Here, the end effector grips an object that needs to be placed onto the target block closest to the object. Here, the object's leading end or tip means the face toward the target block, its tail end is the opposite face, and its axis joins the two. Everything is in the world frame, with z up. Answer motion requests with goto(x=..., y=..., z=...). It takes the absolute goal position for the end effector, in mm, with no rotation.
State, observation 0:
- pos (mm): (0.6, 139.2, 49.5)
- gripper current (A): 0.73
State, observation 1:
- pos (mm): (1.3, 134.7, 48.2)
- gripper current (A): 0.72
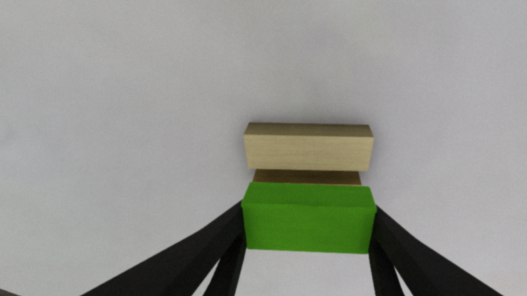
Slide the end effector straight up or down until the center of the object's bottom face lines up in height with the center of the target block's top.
goto(x=1.3, y=134.7, z=18.0)
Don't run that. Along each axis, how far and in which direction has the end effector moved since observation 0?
(0.7, -4.5, -1.3)
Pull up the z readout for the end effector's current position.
48.2
